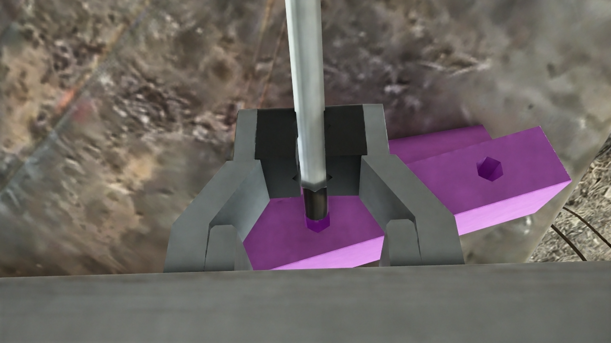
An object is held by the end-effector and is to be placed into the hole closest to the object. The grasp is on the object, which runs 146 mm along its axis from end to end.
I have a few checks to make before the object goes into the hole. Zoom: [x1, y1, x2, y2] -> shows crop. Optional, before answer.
[250, 123, 470, 343]
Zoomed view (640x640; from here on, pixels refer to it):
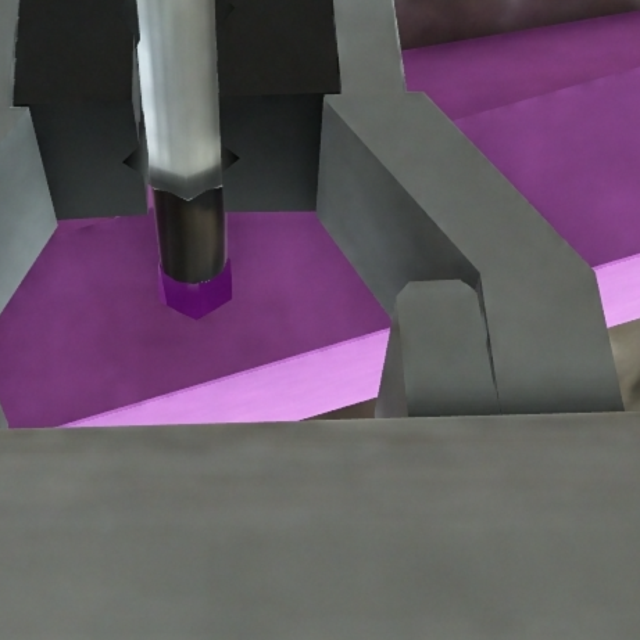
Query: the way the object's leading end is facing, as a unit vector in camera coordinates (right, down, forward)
[0.06, 0.78, 0.62]
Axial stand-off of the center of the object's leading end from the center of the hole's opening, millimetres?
26.6 mm
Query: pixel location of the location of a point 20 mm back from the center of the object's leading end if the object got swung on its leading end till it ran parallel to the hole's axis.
[185, 192]
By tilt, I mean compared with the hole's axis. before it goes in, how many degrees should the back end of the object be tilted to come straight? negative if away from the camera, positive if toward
+27°
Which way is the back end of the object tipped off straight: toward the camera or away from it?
The back end is tipped away from the camera.
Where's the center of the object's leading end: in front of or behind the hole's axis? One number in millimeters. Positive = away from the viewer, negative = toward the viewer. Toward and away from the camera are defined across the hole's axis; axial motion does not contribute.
-7.6
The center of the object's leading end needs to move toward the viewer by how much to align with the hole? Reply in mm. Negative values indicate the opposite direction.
-7.6
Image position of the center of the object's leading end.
[193, 267]
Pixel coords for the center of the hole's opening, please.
[195, 280]
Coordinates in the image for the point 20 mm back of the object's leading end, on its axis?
[184, 111]
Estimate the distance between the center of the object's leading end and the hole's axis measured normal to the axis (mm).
7.6
